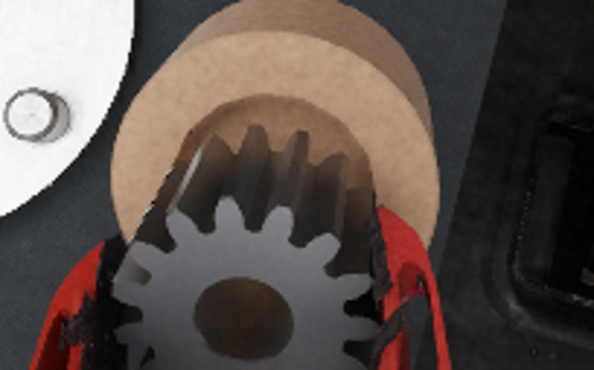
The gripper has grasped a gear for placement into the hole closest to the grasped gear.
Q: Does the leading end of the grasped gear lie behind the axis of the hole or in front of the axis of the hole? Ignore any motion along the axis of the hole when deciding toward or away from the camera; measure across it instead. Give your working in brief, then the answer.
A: Leading end at (268, 228), hole at (272, 192)
Gap along the axis ≈ 22.4 mm
Pushed straight in, it lands at (283, 174)
Its miss has a component of 19.6 px toward the viewer
Scale that way ≈ 4.33 px/mm
Offset = 19.6 / 4.33 = 4.5 mm
So: In front
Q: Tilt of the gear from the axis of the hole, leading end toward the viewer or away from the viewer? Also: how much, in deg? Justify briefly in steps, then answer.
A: If it were straight, the gear would be seen about 30° from end-on
It's seen about 33° from end-on
Its rear end leans 33 - 30 = 3° away from the viewer, so its leading end points toward the viewer
So: 3 deg toward
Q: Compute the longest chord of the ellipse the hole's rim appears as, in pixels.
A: 206
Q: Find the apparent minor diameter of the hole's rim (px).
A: 187
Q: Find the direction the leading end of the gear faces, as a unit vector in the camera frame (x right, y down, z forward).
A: [0.08, -0.27, 0.96]
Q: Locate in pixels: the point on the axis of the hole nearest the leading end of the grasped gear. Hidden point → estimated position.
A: (255, 247)
